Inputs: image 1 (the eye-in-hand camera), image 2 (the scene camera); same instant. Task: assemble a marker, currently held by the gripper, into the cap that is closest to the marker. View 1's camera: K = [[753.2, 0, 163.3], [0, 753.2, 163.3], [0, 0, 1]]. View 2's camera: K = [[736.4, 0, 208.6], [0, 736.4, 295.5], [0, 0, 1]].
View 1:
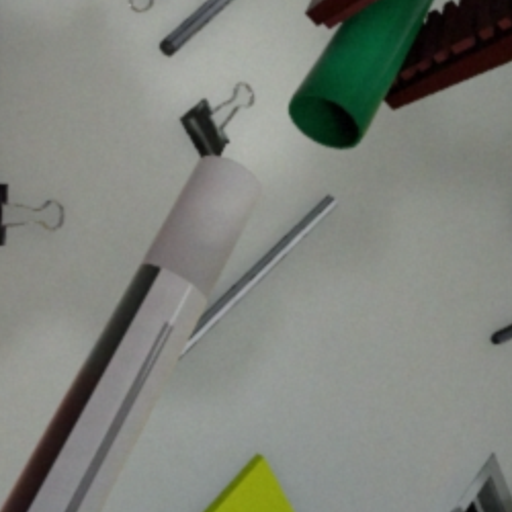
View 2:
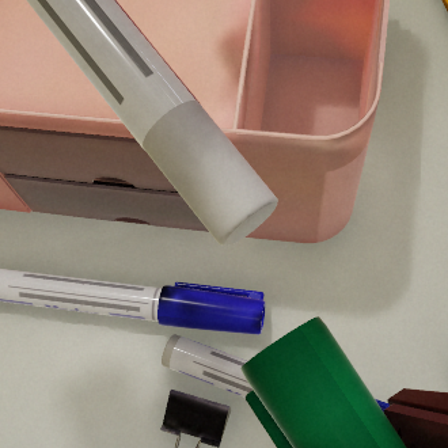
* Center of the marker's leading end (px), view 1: (230, 175)
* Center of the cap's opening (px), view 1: (324, 122)
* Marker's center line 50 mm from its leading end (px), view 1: (97, 423)
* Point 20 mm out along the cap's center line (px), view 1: (278, 199)
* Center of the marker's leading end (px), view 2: (250, 224)
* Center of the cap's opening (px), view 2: (279, 343)
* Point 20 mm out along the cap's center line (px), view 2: (215, 247)
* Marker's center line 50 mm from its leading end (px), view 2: (91, 26)
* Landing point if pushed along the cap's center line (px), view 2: (317, 321)
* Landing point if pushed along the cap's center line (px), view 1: (282, 95)

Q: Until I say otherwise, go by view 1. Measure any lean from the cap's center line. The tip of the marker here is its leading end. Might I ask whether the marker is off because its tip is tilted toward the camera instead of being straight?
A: Yes

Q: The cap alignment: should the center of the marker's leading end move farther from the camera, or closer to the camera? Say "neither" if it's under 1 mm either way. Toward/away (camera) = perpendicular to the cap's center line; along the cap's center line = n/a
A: neither

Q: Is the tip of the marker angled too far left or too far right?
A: Too far left
